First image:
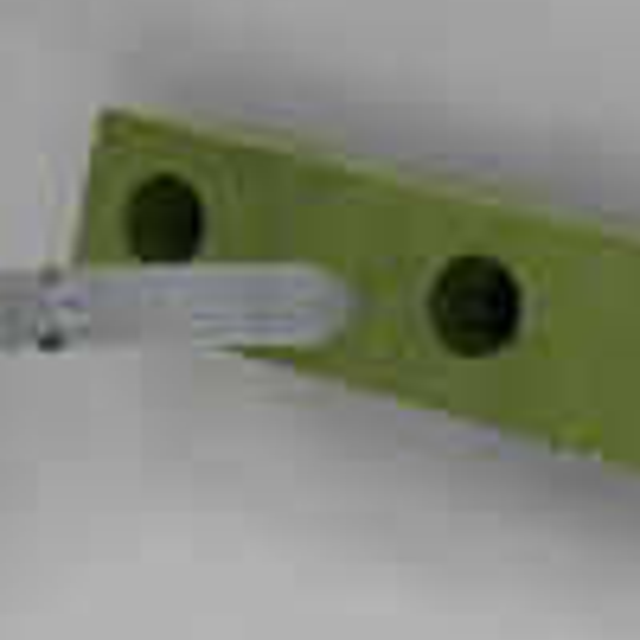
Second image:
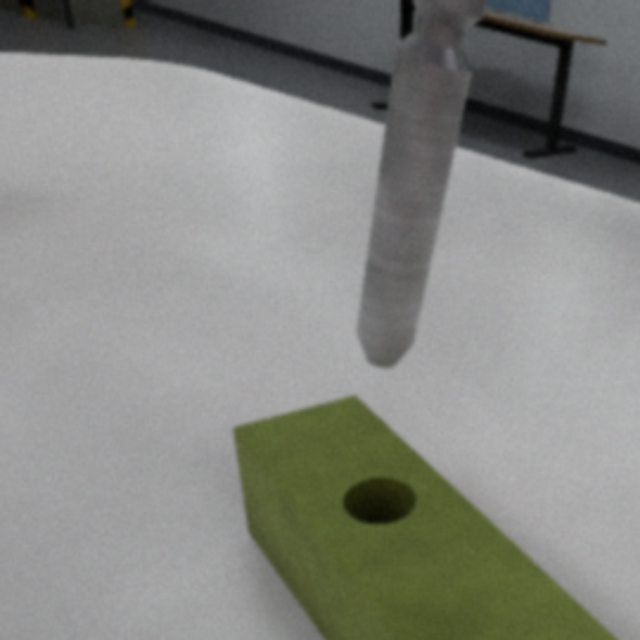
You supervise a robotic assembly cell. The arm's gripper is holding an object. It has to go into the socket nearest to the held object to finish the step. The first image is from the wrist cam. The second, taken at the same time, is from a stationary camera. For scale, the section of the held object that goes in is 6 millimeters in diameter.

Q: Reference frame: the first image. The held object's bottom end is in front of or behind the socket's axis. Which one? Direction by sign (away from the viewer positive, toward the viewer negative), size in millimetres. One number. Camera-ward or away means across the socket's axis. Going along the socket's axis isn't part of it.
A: 0.1

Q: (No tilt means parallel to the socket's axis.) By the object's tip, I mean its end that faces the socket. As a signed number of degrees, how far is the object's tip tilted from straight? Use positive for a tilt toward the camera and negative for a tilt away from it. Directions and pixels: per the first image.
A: +10°

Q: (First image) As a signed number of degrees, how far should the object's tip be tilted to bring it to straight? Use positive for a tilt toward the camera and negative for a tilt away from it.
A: -10°

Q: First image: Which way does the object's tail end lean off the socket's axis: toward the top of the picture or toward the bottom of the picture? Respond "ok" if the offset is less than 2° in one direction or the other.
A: ok
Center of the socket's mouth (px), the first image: (473, 306)
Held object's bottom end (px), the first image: (340, 303)
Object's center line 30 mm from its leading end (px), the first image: (56, 309)
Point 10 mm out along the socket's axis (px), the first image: (411, 306)
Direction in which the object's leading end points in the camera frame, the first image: [0.53, 0.01, 0.85]
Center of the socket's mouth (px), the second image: (380, 500)
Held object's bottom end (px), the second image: (381, 360)
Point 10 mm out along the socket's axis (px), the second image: (380, 436)
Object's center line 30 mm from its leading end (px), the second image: (434, 63)
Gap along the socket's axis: 20.4 mm
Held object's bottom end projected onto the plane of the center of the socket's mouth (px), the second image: (380, 500)
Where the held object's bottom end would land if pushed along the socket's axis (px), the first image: (472, 305)

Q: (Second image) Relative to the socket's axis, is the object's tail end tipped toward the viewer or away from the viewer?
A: Toward

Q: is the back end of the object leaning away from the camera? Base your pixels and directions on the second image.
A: no
